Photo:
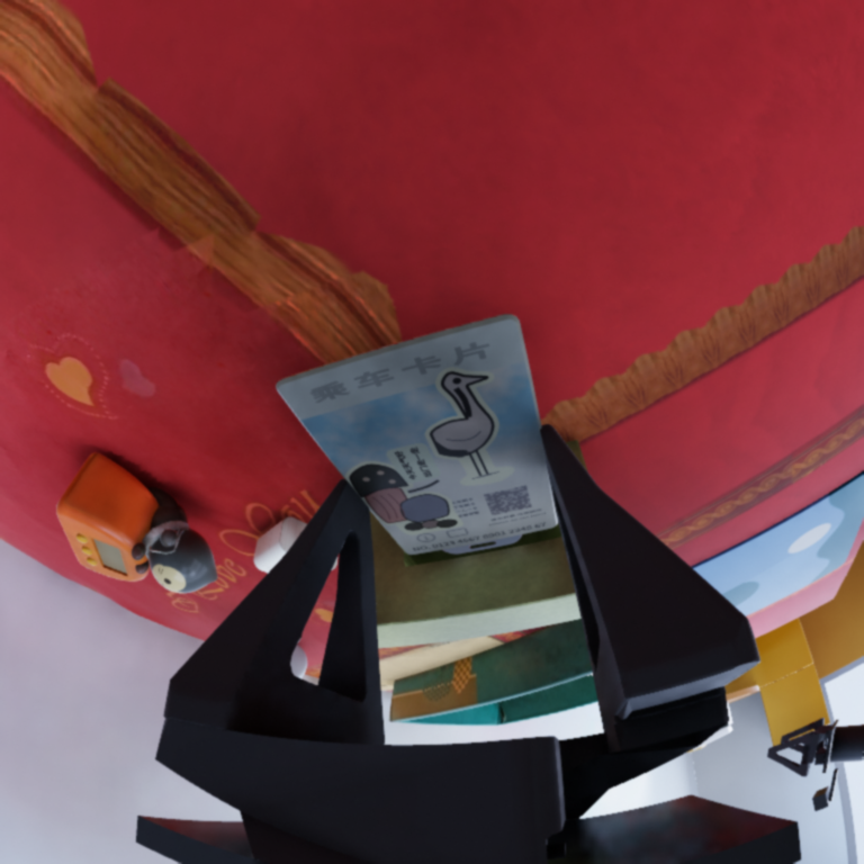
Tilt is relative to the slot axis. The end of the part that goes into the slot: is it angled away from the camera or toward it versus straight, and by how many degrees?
Away from the camera, 2°

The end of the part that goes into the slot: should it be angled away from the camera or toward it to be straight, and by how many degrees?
Toward the camera, 2°

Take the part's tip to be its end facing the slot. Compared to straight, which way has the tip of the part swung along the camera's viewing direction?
Away from the camera

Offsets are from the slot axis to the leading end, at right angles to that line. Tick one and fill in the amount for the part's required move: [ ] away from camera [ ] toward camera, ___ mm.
Away from camera, 2 mm

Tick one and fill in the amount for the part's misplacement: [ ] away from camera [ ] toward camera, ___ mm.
Toward camera, 2 mm

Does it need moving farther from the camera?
Yes.
